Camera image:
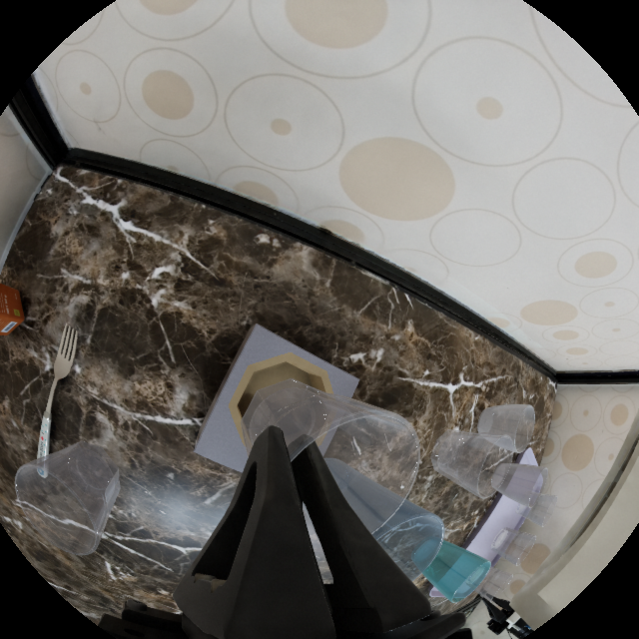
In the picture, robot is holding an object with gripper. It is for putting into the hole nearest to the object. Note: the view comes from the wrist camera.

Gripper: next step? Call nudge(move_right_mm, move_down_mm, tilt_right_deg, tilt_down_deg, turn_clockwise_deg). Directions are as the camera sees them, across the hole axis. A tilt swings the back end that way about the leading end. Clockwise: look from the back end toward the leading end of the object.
nudge(2.0, -8.1, -6, -8, 0)
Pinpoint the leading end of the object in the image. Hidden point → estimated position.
(285, 421)
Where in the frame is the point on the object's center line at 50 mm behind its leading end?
(314, 454)
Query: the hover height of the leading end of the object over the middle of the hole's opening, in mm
7.0 mm
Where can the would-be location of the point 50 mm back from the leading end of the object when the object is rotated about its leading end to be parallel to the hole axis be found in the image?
(306, 444)
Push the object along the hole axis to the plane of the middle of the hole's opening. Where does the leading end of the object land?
(283, 419)
